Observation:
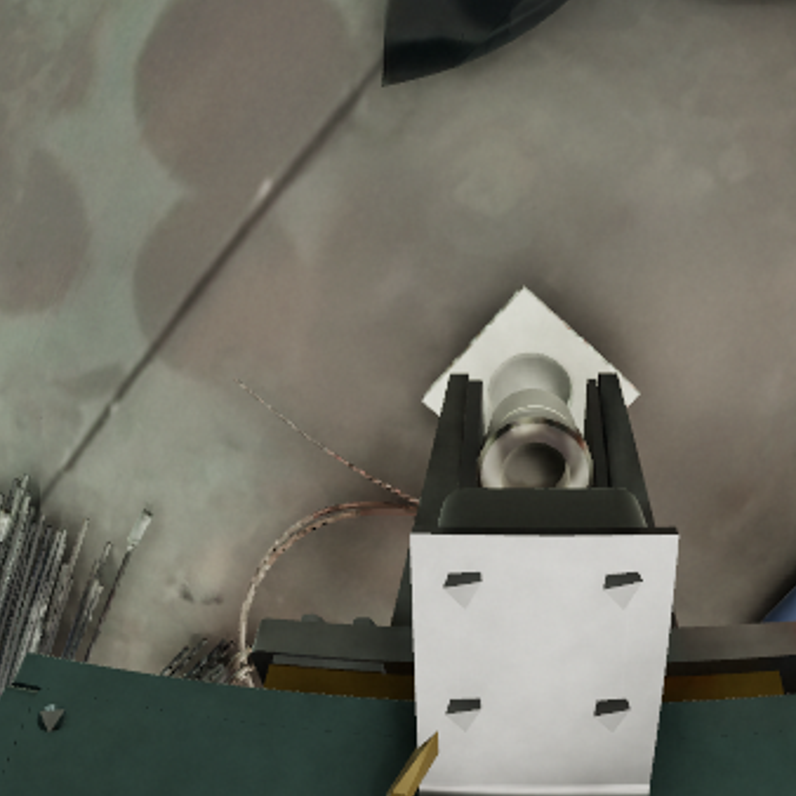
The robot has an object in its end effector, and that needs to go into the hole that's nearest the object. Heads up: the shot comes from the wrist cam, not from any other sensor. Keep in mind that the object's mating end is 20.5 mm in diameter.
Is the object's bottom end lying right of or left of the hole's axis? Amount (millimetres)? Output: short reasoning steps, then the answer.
Leading end at (532, 431), hole at (530, 395)
Gap along the axis ≈ 30.0 mm
Pushed straight in, it lands at (530, 407)
Its miss has a component of 0.7 px right
Scale that way ≈ 3.68 px/mm
Offset = 0.7 / 3.68 = 0.2 mm
So: 0.2 mm right
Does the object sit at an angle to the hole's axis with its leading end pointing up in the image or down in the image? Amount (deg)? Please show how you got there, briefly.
Leading end at (532, 431)
30 mm back along its center line: (535, 458)
If it were straight, that would be at (534, 463)
The difference has a component of 5.0 px up in the image
At about 4.83 px/mm, that's 5.0 / 4.83 = 1.0 mm
Its tail end leans asin(1.0 / 30) = 2° that way, so its leading end points down in the image
So: 2 degrees down
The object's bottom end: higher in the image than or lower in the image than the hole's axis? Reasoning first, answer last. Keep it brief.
Leading end at (532, 431), hole at (530, 395)
Gap along the axis ≈ 30.0 mm
Pushed straight in, it lands at (530, 407)
Its miss has a component of 12.4 px down in the image
Scale that way ≈ 3.62 px/mm
Offset = 12.4 / 3.62 = 3.4 mm
So: lower
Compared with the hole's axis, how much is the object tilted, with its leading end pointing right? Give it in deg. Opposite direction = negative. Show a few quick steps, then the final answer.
Leading end at (532, 431)
30 mm back along its center line: (535, 458)
If it were straight, that would be at (534, 463)
The difference has a component of 0.7 px right
At about 5.0 px/mm, that's 0.7 / 5.0 = 0.1 mm
Its tail end leans asin(0.1 / 30) = 0° that way
So: 0
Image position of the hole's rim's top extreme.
(530, 352)
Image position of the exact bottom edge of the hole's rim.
(529, 437)
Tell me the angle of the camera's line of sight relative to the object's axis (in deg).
11
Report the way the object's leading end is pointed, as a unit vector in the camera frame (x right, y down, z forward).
[0.09, -0.03, 1.00]
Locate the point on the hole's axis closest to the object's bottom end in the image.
(531, 417)
